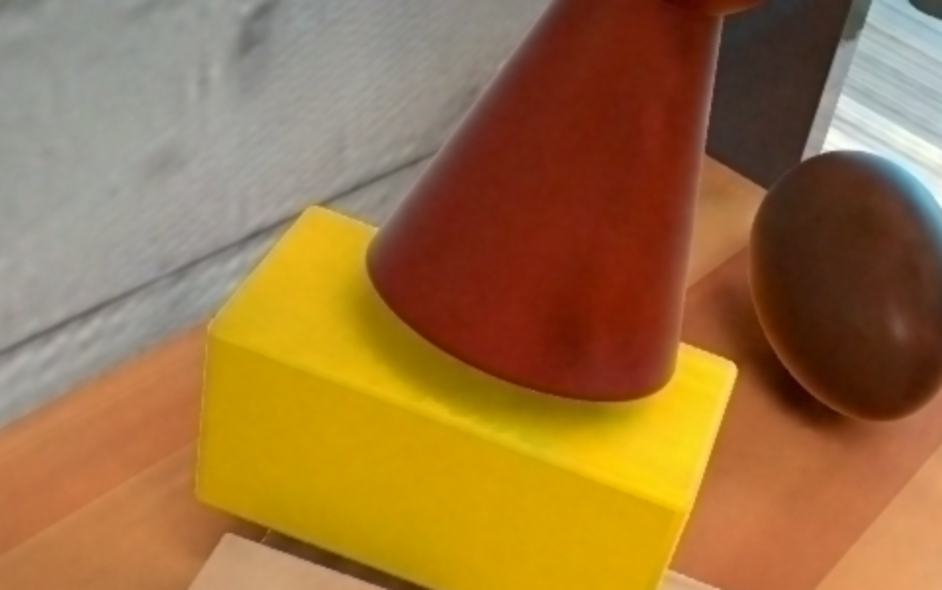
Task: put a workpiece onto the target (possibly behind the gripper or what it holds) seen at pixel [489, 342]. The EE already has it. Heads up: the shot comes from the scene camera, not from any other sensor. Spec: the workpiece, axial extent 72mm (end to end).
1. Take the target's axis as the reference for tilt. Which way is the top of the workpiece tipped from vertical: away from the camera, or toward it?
away

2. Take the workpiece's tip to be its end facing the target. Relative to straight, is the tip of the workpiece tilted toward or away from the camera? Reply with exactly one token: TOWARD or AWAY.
TOWARD

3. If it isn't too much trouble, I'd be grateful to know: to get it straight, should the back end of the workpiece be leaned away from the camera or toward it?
Toward

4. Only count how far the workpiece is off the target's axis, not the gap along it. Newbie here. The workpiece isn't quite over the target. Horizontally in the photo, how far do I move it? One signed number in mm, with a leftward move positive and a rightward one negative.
+2.9 mm

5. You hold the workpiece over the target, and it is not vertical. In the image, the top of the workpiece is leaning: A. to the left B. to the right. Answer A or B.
B
